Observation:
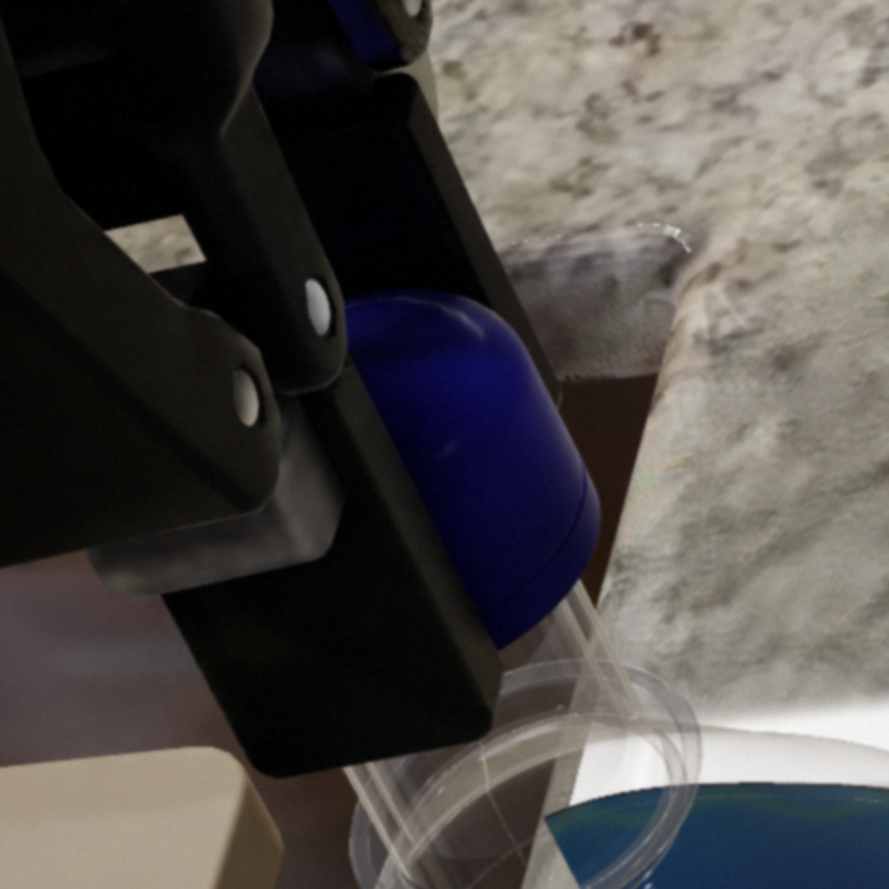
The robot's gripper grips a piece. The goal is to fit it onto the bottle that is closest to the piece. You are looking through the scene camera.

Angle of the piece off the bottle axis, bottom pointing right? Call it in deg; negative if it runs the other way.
-1
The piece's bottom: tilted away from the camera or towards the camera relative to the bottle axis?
towards
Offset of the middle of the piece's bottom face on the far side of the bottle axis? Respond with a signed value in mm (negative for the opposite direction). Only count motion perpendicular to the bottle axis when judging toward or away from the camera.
-1
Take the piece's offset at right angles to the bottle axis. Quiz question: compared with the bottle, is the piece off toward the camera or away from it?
Toward it
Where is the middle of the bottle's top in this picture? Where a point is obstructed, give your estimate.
[437, 627]
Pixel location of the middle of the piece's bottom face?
[429, 567]
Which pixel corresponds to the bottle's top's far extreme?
[395, 545]
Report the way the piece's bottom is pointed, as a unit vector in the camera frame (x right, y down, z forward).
[0.34, 0.75, 0.57]
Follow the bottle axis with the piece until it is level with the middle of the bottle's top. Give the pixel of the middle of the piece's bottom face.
[459, 627]
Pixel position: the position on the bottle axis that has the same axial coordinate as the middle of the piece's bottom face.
[406, 568]
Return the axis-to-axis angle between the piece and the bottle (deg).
3
